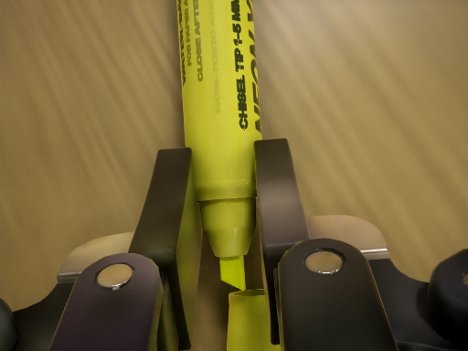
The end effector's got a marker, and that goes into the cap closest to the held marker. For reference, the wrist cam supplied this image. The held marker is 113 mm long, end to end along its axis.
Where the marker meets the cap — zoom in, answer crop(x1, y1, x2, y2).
crop(150, 120, 330, 300)
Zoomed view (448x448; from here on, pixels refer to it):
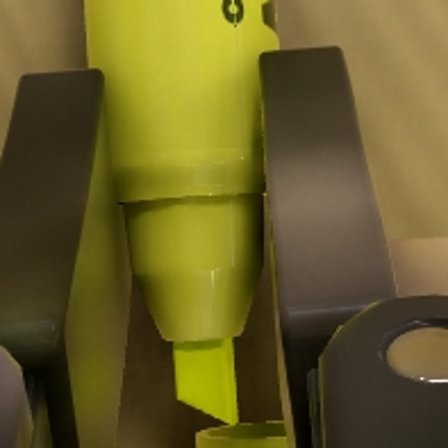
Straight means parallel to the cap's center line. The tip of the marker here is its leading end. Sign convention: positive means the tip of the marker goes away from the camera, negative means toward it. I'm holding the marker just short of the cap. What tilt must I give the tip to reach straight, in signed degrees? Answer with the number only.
-3
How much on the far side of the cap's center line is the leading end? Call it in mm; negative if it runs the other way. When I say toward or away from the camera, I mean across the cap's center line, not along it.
-9.6
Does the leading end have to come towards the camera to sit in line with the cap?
no
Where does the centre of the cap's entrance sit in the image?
(274, 429)
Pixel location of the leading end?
(219, 424)
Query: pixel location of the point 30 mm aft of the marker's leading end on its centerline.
(196, 80)
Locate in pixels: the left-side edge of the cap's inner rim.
(204, 433)
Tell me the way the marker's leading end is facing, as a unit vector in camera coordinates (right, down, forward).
[0.07, 0.99, -0.08]
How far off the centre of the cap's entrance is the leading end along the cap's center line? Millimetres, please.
1.7 mm
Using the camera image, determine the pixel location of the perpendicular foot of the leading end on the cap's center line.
(273, 411)
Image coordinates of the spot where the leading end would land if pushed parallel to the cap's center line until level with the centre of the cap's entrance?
(220, 444)
